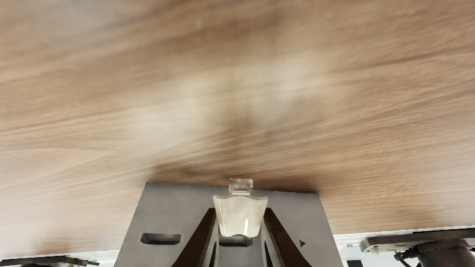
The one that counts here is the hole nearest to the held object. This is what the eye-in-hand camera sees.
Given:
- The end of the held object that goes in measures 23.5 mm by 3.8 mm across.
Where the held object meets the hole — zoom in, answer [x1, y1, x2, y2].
[220, 137, 350, 267]
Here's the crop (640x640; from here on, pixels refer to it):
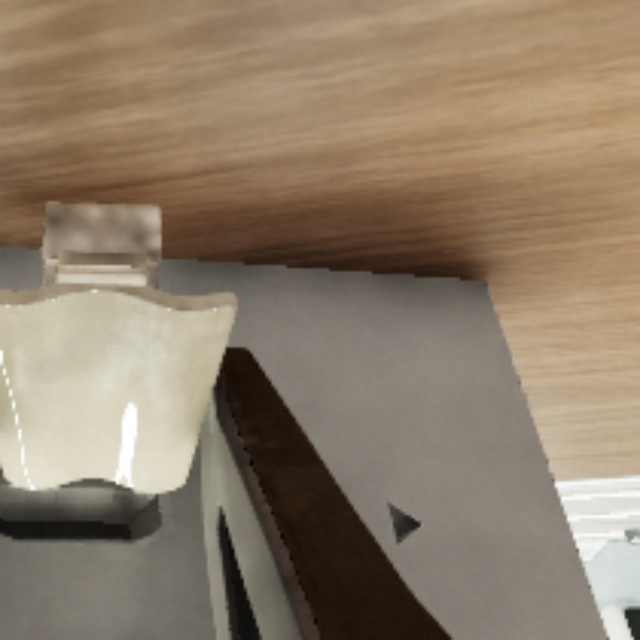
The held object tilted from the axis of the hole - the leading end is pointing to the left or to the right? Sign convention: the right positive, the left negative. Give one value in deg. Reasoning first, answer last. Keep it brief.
Leading end at [94, 479]
50 mm back along its center line: [100, 318]
If it were straight, that would be at [190, 332]
The difference has a component of 88.3 px to the left
At about 10.8 px/mm, that's 88.3 / 10.8 = 8.2 mm
Its back end leans asin(8.2 / 50) = 9° that way, so its leading end points to the right
Answer: 9
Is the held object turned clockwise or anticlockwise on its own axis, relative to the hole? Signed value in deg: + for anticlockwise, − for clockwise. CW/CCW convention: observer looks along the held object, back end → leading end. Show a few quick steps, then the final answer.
Across its leading end, its midline runs from [32, 477] to [156, 481]
Matched to the hole, that would run from [32, 479] to [155, 478]
So it's rolled about 2° clockwise
Answer: -2
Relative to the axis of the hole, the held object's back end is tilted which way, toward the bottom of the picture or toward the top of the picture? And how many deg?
Up, 1°
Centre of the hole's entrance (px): [73, 513]
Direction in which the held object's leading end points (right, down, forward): [0.00, 0.71, 0.71]
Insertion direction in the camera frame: [-0.17, 0.68, 0.71]
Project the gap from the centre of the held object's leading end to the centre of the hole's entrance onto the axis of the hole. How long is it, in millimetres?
Can't tell exactly from nearly end-on: probably 9 to 25 mm. A side view would settle it.
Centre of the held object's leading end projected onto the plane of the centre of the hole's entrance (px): [71, 513]
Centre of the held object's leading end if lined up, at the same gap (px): [96, 479]
